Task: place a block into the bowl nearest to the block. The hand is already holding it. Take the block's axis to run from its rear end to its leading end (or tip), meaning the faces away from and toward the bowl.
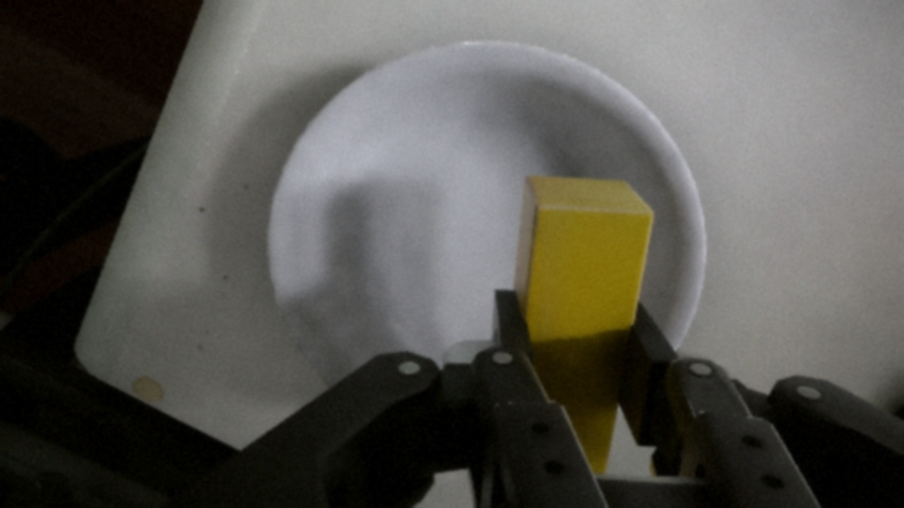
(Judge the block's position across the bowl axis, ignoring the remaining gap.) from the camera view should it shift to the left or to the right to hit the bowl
to the left

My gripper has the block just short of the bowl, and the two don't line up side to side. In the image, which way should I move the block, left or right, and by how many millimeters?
Left, 22.3 mm

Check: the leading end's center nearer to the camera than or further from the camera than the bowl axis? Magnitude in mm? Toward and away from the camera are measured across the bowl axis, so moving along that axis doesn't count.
Further, 6.5 mm

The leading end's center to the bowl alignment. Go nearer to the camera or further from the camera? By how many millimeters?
Nearer, 6.5 mm

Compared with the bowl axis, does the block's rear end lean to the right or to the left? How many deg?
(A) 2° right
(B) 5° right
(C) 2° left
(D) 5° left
B
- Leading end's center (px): (556, 316)
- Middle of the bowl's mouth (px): (480, 270)
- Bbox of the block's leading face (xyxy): [498, 174, 626, 435]
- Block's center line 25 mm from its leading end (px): (572, 363)
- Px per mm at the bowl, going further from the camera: 2.9
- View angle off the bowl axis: 22°
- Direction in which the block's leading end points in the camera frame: [0.01, -0.37, 0.93]
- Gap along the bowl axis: 19.9 mm
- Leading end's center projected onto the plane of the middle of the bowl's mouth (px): (552, 287)
